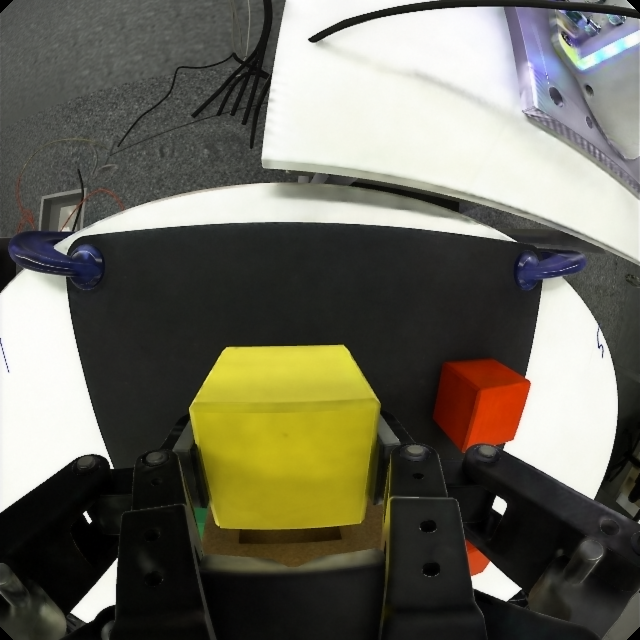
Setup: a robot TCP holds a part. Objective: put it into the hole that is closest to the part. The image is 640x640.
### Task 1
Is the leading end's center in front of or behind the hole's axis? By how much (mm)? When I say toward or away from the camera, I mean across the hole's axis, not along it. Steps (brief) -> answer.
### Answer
Leading end at [288, 483], hole at [287, 499]
Gap along the axis ≈ 25.3 mm
Pushed straight in, it lands at [290, 522]
Its miss has a component of 22.6 px toward the viewer
Scale that way ≈ 1.58 px/mm
Offset = 22.6 / 1.58 = 14.3 mm
Answer: 14.3 mm in front

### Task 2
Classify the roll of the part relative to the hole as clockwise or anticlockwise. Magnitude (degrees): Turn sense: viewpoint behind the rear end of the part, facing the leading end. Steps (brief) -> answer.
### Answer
Across its leading end, its midline runs from [226, 483] to [350, 479]
Matched to the hole, that would run from [226, 484] to [350, 479]
So it's rolled about 1° clockwise
Answer: 1° clockwise

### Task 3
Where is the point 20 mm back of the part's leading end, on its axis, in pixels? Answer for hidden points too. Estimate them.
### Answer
[286, 443]

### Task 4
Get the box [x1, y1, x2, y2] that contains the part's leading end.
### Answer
[217, 444, 363, 530]

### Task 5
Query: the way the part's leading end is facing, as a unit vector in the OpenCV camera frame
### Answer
[-0.01, 0.97, 0.22]

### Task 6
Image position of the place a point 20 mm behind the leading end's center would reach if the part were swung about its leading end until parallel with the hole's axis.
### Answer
[287, 444]

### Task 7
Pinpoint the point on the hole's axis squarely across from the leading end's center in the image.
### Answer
[285, 460]
